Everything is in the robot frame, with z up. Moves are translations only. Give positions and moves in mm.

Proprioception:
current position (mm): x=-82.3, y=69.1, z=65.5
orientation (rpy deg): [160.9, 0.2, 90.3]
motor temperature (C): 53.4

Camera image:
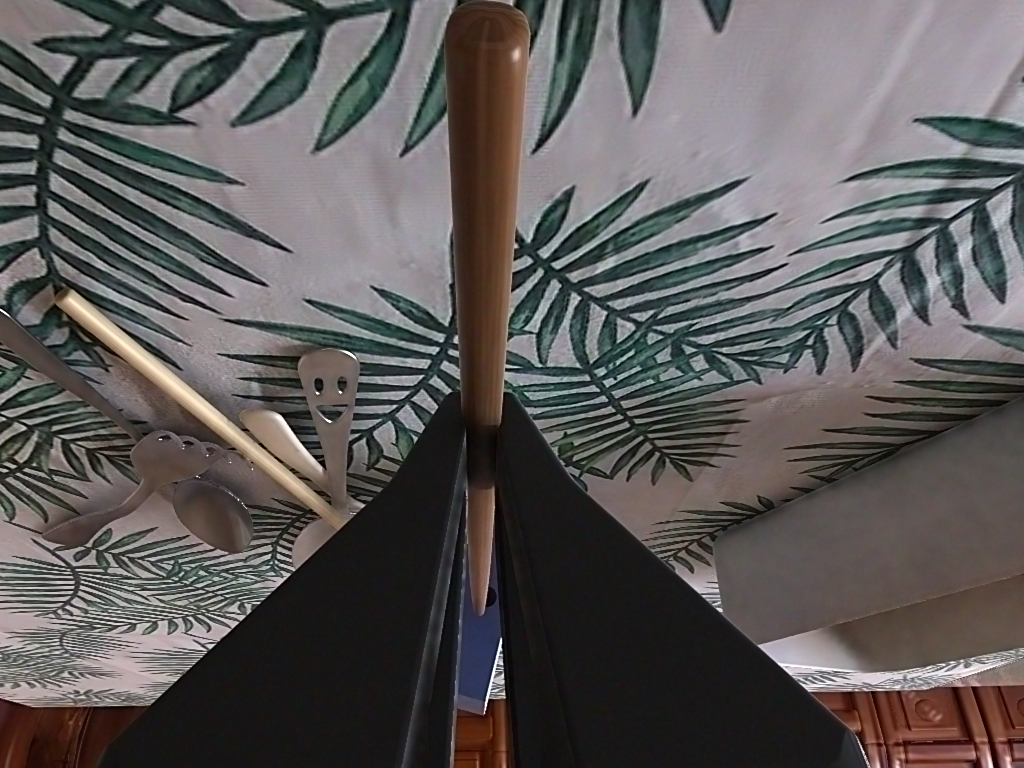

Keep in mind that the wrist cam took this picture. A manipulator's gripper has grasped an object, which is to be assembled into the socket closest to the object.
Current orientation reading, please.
[160.9, 0.2, 90.3]
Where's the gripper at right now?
x=-82.3, y=69.1, z=65.5
